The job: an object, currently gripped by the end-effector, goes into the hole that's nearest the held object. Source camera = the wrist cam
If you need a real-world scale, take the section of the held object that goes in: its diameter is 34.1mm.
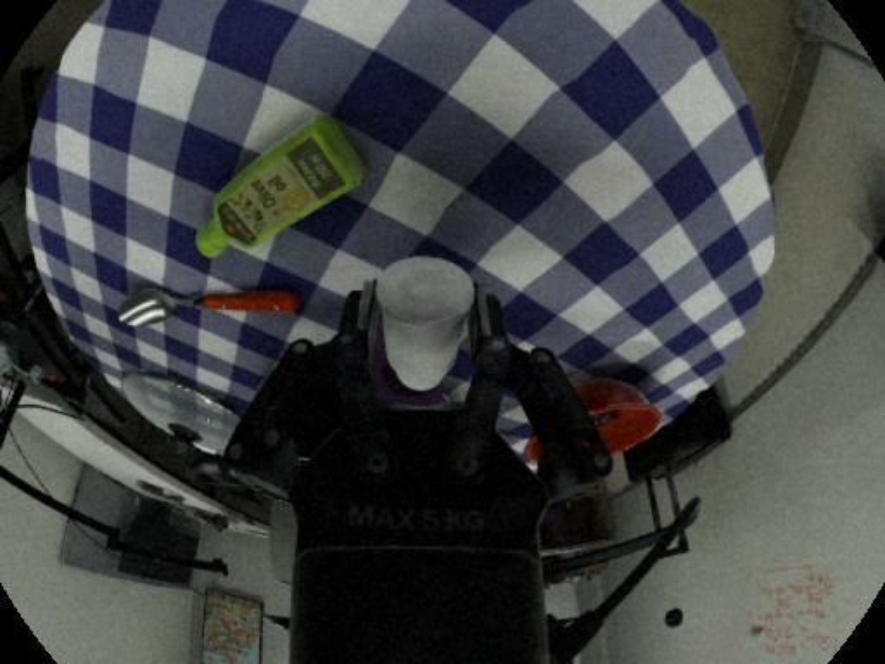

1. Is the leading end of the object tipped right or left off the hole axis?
right
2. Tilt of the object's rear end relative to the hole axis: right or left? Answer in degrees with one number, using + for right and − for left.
-9
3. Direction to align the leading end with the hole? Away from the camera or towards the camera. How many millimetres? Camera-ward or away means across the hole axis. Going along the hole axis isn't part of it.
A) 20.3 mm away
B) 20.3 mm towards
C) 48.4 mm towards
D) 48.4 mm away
A
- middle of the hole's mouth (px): (407, 373)
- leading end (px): (420, 371)
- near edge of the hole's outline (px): (400, 394)
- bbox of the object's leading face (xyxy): [397, 353, 443, 391]
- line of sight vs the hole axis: 34°
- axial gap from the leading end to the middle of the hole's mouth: 36.5 mm
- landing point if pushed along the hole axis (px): (410, 399)
